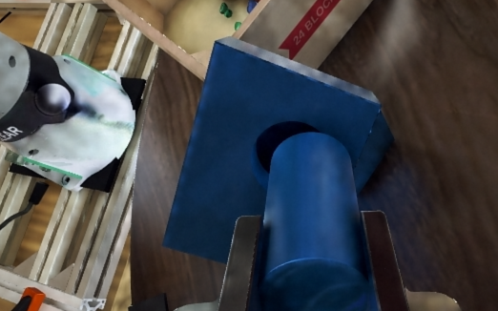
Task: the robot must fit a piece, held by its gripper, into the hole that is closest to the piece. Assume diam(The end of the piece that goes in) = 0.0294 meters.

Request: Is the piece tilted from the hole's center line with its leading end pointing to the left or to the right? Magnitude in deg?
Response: 2° left
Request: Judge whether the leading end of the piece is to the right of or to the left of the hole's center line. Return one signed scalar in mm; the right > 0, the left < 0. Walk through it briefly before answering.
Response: Leading end at (311, 166), hole at (292, 161)
Gap along the axis ≈ 4.1 mm
Pushed straight in, it lands at (311, 162)
Its miss has a component of 18.6 px to the right
Scale that way ≈ 2.68 px/mm
Offset = 18.6 / 2.68 = 6.9 mm
=> 6.9
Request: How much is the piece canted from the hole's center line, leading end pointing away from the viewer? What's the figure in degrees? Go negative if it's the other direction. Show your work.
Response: If it were straight, the piece would be seen about 20° from end-on
It's seen about 34° from end-on
Its tail end leans 34 - 20 = 14° away from the viewer, so its leading end points toward the viewer
=> -14
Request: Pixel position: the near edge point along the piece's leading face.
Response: (314, 131)
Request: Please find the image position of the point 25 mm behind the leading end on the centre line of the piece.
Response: (312, 210)
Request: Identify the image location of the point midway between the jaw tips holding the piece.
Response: (312, 237)
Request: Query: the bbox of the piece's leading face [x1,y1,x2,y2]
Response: [270, 131, 351, 198]
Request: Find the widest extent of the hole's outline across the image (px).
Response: 83
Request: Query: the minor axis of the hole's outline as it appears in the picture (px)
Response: 77
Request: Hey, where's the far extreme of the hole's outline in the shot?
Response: (290, 199)
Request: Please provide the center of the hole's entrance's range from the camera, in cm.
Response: 15.5 cm
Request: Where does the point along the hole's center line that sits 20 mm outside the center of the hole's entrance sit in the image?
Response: (290, 182)
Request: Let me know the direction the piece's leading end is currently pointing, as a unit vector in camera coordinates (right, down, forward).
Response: [-0.06, -0.61, 0.79]
